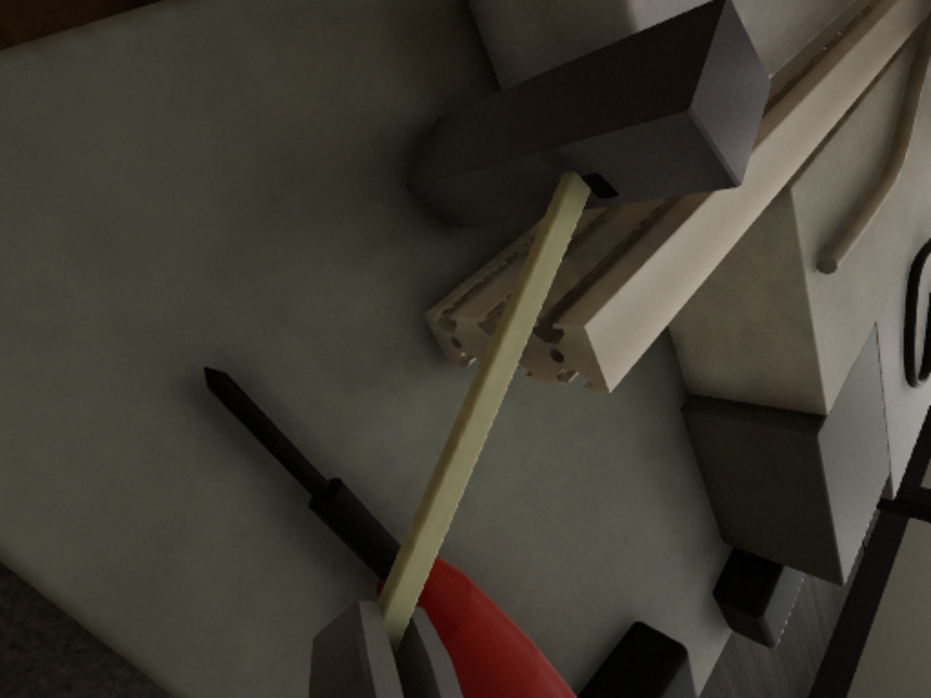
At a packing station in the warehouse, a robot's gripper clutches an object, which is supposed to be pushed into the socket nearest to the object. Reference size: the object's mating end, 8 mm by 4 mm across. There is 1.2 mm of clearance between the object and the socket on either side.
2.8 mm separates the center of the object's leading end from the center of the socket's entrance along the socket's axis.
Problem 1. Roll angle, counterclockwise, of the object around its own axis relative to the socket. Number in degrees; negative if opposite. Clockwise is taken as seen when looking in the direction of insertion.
+1
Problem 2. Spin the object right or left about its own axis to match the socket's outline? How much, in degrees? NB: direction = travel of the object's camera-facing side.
1° right
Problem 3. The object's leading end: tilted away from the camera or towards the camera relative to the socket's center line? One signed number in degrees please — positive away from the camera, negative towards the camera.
-1
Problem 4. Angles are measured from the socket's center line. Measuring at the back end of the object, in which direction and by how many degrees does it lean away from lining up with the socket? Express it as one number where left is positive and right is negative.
+3°
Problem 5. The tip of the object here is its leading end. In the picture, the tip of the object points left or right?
right
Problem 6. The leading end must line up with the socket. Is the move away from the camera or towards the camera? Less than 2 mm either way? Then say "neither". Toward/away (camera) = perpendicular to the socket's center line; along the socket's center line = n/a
Away
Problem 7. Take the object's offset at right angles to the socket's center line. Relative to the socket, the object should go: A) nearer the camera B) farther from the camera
B
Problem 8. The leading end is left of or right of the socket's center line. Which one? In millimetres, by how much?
6 mm left
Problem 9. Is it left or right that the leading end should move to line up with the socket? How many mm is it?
6 mm right
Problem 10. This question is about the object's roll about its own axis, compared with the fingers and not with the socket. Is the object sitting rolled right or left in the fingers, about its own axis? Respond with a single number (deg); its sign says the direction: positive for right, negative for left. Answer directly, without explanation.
-5
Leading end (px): (577, 180)
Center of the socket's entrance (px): (599, 186)
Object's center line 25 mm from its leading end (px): (539, 269)
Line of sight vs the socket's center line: 59°
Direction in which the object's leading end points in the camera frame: [0.40, -0.90, 0.16]
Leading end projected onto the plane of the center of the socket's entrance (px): (581, 170)
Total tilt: 3°
